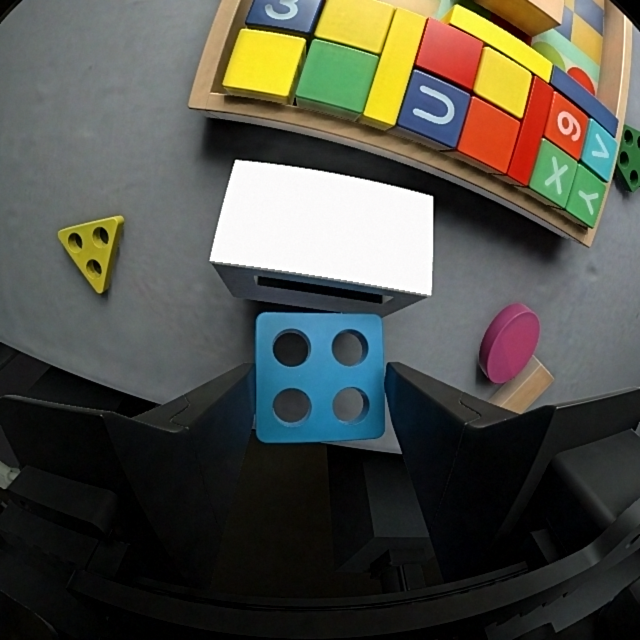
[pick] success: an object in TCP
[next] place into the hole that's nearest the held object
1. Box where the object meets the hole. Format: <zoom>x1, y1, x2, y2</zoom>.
<zoom>170, 240, 440, 510</zoom>
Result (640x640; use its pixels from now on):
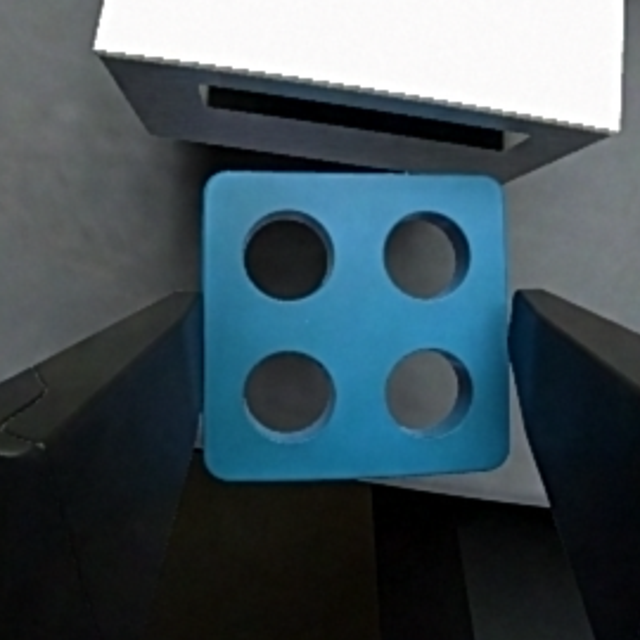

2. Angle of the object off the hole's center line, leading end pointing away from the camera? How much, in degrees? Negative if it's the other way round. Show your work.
If it were straight, the object would be seen about 81° from end-on
It's seen about 79° from end-on
Its back end leans 81 - 79 = 2° towards the camera, so its leading end points away from the camera
So: 2

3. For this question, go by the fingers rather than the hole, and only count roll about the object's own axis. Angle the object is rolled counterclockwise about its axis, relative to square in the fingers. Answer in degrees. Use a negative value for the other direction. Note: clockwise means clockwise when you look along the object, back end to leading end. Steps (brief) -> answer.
Across its leading end, its midline runs from (209, 176) to (491, 180)
Square in the fingers, that would run from (211, 179) to (495, 177)
So it's rolled about 6° clockwise
So: -6

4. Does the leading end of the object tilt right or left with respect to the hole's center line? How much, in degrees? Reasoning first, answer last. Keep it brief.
Leading end at (354, 178)
30 mm back along its center line: (356, 379)
If it were straight, that would be at (328, 377)
The difference has a component of 27.3 px right
At about 6.81 px/mm, that's 27.3 / 6.81 = 4.0 mm
Its back end leans asin(4.0 / 30) = 8° that way, so its leading end points left
So: left, 8°

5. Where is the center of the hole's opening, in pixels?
(362, 119)

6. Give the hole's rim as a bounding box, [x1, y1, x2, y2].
[198, 83, 531, 151]

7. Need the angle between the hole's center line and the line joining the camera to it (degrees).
76°

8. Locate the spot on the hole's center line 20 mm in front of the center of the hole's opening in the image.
(346, 250)

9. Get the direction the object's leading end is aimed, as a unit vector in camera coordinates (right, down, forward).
[-0.01, -0.98, 0.18]

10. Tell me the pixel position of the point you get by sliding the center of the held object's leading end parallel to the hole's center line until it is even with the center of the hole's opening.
(361, 119)

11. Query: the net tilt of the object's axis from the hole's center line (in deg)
8°
